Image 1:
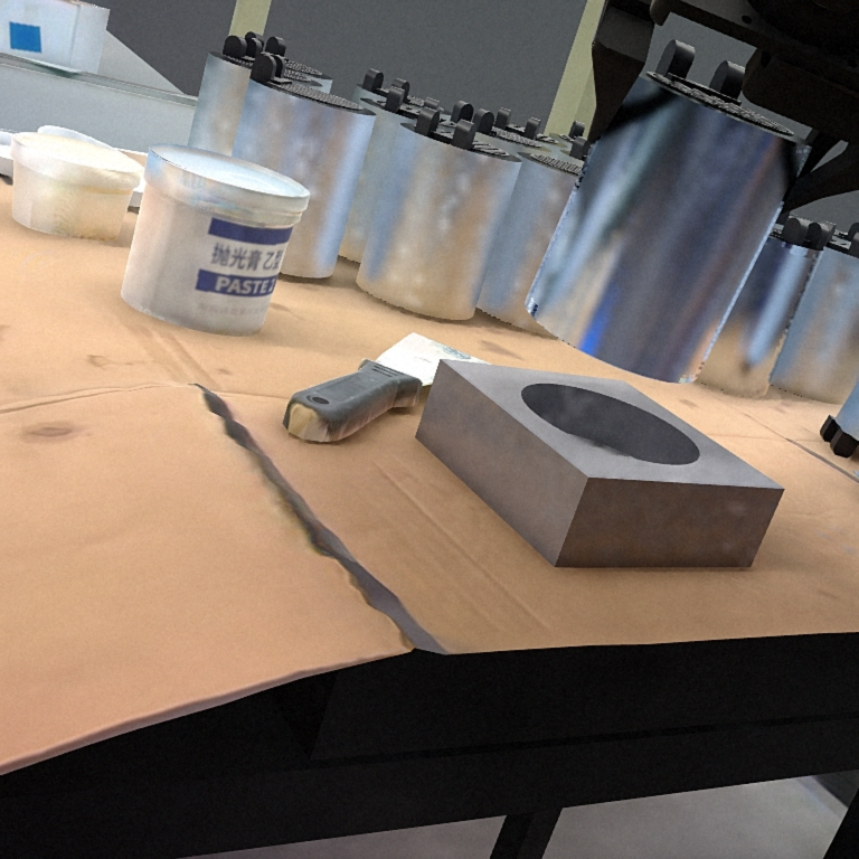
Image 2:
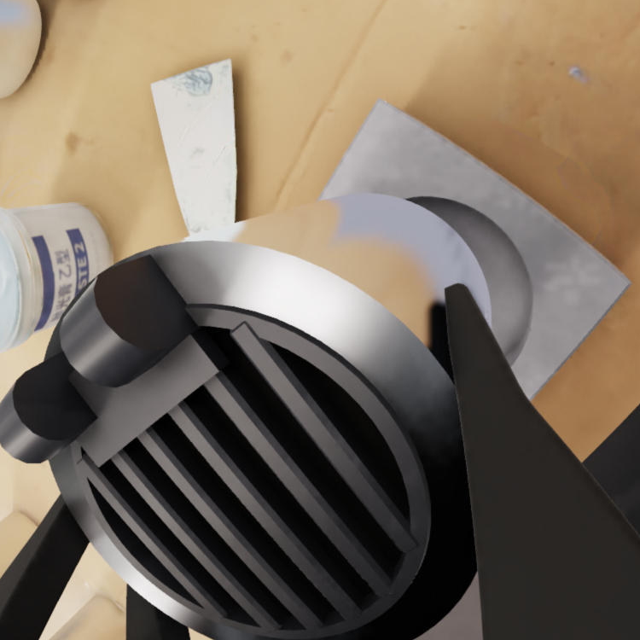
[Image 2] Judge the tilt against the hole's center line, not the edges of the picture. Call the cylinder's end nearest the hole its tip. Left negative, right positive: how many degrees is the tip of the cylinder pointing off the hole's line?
-5°
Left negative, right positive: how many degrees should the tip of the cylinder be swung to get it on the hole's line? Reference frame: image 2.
5°
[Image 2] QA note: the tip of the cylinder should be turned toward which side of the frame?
Right
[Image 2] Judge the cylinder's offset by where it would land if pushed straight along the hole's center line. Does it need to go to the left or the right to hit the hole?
right
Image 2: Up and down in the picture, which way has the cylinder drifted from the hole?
Up
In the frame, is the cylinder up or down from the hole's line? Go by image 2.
It's up from the line in the frame.
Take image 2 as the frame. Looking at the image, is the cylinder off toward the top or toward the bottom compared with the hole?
It's off toward the top of the image.
